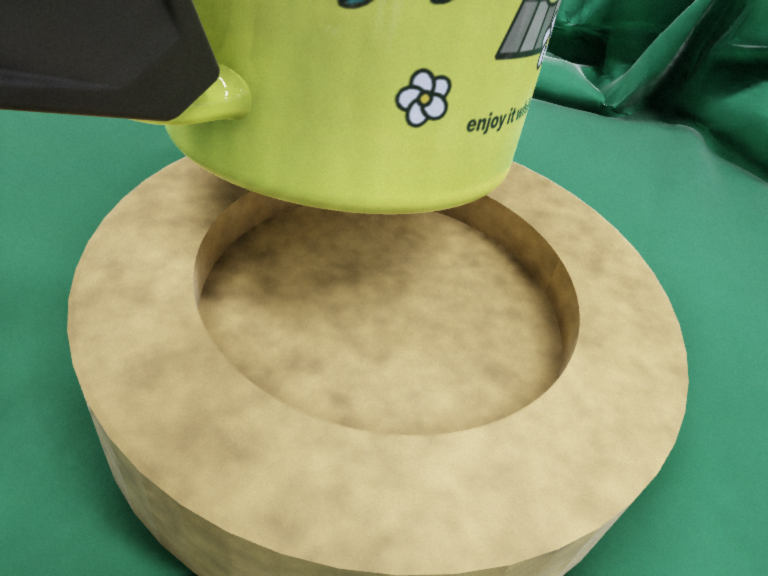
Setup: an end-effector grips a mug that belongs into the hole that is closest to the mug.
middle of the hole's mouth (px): (391, 269)
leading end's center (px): (342, 137)
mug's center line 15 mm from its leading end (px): (350, 76)
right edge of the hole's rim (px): (577, 294)
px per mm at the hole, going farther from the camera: 2.8
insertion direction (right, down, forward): [-0.13, 0.72, 0.68]
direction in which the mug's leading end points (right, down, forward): [-0.16, 0.81, 0.56]

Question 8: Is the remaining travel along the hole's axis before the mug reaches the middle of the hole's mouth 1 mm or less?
no
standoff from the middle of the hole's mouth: 16.9 mm
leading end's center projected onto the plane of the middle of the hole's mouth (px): (337, 193)
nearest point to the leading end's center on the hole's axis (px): (402, 211)

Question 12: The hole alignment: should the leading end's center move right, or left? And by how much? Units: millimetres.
16.1 mm right

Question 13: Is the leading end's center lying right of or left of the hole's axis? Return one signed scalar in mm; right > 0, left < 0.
-16.1

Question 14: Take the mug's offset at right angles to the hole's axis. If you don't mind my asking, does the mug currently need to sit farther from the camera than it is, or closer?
closer

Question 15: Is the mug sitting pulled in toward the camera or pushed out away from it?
Pushed out away from the camera, 27.6 mm.

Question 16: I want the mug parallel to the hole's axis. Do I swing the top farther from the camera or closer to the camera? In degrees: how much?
9 degrees closer
